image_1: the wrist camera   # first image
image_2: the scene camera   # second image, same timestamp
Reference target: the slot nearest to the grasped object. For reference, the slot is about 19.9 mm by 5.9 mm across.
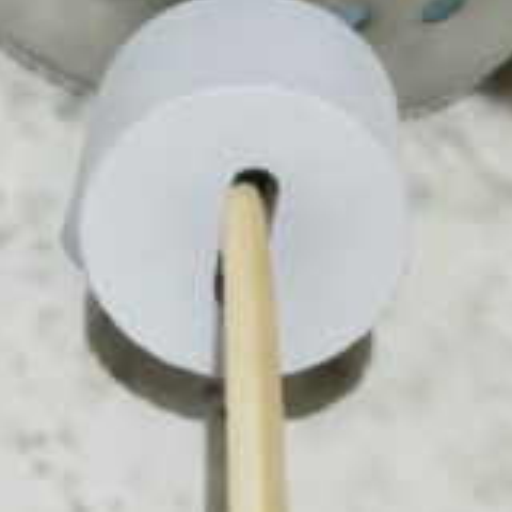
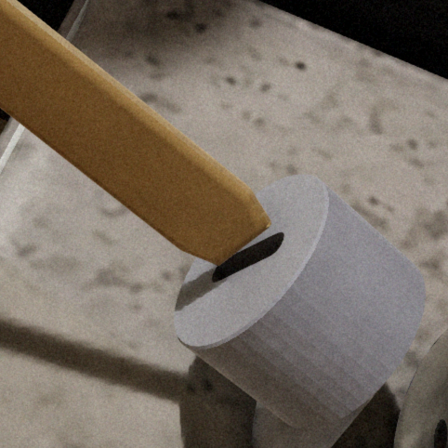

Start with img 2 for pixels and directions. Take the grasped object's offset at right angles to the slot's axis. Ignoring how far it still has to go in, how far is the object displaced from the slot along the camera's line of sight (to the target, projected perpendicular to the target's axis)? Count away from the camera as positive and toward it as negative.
-1.9 mm

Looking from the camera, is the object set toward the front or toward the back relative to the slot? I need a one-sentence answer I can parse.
It is set toward the front.

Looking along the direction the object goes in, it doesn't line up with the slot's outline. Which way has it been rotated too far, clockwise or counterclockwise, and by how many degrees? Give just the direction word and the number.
counterclockwise 16

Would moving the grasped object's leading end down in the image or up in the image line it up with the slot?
down

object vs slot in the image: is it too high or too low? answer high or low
high
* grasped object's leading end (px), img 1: [249, 233]
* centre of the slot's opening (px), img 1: [245, 240]
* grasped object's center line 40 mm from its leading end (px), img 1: [248, 418]
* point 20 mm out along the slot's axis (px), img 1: [245, 325]
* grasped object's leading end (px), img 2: [245, 244]
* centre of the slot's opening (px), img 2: [247, 257]
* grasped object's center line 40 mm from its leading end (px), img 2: [84, 109]
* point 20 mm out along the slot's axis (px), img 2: [171, 194]
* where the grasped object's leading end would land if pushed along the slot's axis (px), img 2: [256, 253]
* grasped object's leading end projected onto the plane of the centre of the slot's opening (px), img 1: [249, 222]
